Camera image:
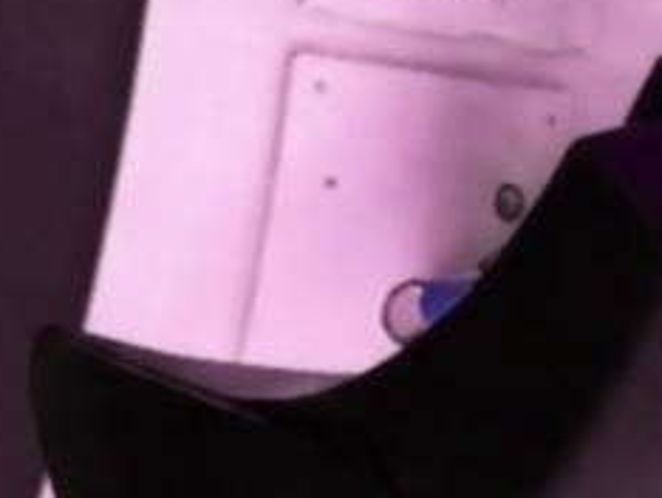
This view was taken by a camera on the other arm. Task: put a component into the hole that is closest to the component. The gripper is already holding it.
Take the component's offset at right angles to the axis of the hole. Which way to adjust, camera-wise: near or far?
Near.

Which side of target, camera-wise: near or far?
Far.

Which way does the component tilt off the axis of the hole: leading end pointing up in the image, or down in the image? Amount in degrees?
Can't tell exactly from this view: probably between 26° up and 3° down. A closer look or another angle would help.

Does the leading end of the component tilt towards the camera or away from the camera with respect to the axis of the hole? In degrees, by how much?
Can't tell exactly from this view: somewhere between 6° towards and 23° away. A closer look or another angle would help.

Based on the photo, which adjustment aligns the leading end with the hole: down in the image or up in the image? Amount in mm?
3.7 mm down

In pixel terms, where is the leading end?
x=439, y=300

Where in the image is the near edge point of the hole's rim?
x=389, y=312

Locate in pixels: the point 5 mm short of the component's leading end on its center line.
x=447, y=300

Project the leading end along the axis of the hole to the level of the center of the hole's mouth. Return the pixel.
x=433, y=300

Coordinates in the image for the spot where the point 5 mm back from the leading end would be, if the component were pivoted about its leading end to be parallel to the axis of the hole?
x=447, y=300
